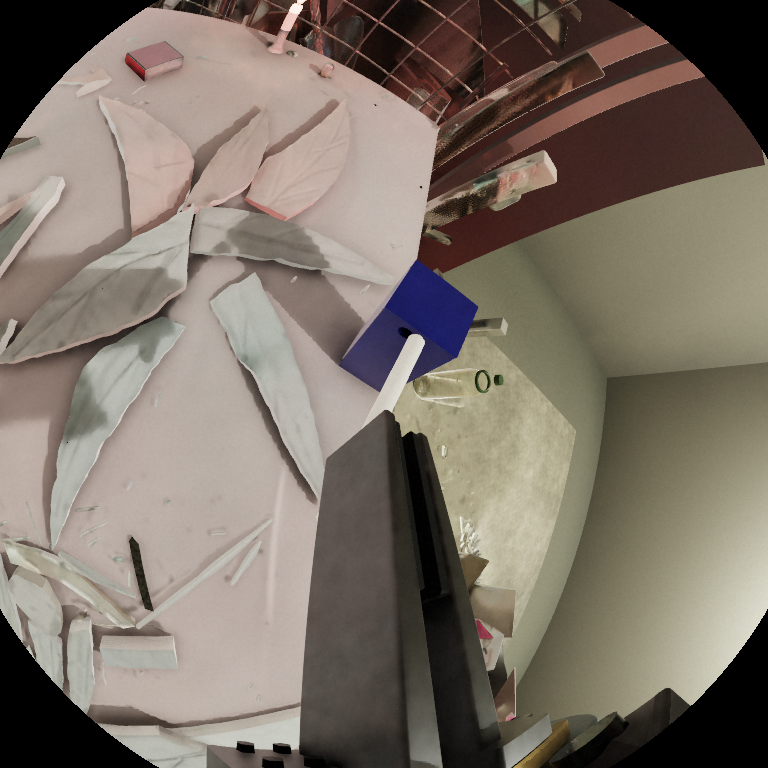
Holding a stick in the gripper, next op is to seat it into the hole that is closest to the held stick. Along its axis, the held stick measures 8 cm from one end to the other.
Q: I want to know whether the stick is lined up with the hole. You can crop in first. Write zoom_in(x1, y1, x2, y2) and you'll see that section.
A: zoom_in(350, 290, 470, 410)
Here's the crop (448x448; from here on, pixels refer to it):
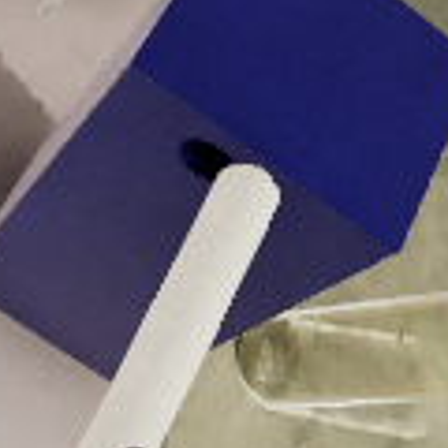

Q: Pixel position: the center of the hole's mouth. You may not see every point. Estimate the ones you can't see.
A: [207, 161]

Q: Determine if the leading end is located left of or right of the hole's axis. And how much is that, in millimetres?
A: 5.4 mm right

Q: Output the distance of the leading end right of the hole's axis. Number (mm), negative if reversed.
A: 5.4

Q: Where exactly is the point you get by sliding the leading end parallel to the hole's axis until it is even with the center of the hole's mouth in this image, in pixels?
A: [270, 146]

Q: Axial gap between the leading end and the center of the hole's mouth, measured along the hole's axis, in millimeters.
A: 4.3 mm

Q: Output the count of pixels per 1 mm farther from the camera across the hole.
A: 4.5

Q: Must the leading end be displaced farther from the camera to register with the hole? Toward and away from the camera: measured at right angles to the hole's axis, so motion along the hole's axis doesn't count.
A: yes

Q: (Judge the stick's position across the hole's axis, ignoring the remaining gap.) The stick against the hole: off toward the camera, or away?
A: toward the camera

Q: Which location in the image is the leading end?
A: [255, 175]

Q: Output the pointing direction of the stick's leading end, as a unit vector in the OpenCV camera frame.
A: [0.43, -0.84, 0.32]

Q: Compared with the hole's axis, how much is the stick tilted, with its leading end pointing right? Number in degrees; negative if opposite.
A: -2

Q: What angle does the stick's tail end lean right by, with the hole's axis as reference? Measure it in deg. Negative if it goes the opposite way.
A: 2
